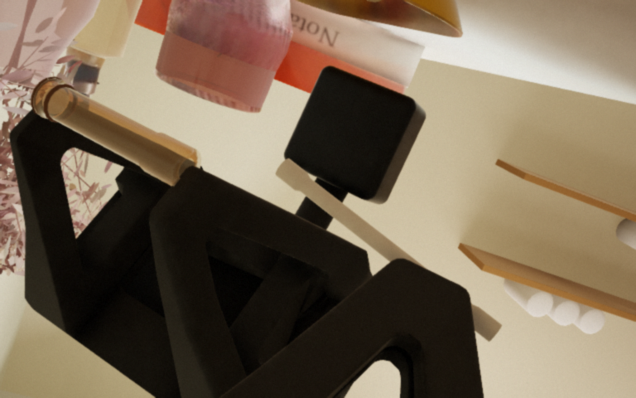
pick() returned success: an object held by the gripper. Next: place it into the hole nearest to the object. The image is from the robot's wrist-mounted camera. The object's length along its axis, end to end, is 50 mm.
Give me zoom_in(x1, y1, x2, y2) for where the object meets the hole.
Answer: zoom_in(100, 0, 430, 330)
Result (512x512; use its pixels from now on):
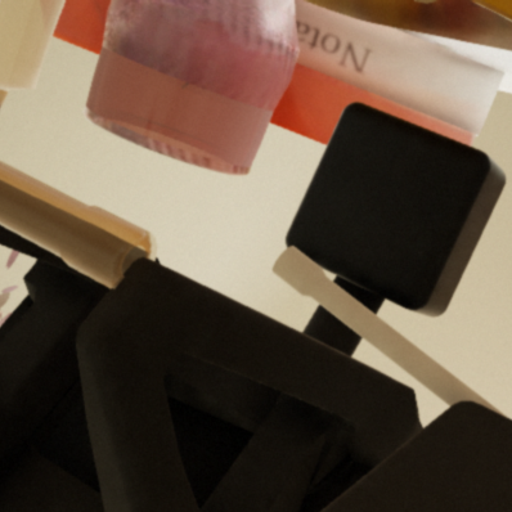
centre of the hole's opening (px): [133, 261]
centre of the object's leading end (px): [281, 258]
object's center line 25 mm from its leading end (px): [440, 381]
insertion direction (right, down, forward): [-0.84, -0.36, 0.41]
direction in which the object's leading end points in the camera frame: [-0.77, -0.60, 0.22]
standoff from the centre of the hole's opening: 21.4 mm
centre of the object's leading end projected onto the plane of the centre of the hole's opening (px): [150, 203]
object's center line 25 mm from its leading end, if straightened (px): [460, 332]
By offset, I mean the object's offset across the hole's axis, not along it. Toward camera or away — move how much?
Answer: 1.6 mm away from the camera.
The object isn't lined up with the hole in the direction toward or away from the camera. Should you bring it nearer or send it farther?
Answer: Farther
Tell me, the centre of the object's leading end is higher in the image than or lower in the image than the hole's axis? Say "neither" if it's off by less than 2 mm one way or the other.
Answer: higher
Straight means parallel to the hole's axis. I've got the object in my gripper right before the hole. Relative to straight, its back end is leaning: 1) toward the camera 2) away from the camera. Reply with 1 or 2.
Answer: 2
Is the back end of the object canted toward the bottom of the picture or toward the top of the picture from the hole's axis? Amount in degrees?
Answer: down, 14°
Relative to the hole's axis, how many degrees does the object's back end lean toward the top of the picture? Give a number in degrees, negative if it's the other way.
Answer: -14
